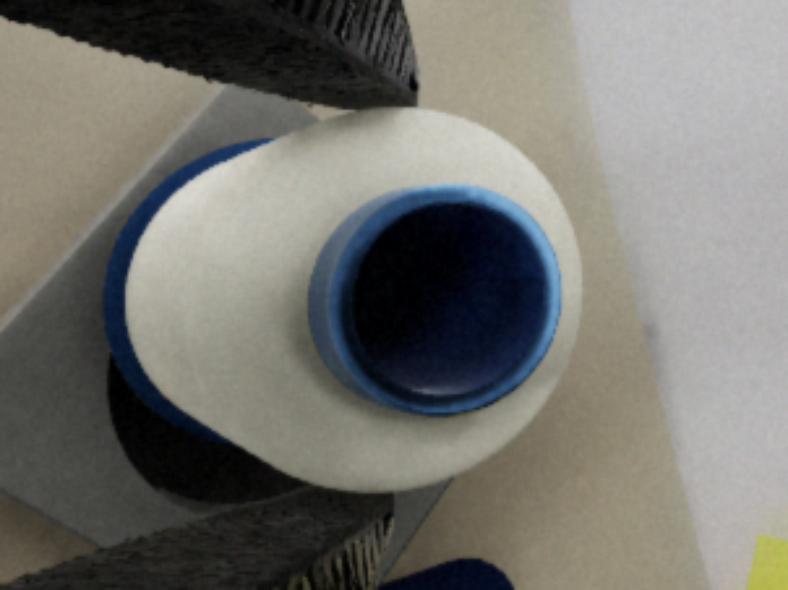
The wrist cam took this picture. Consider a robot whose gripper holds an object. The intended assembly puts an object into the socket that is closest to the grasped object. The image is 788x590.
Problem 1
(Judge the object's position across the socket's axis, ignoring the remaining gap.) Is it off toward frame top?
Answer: Yes
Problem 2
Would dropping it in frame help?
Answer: Yes
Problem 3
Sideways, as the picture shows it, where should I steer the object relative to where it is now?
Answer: Further right
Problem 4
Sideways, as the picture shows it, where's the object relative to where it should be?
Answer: Too far left
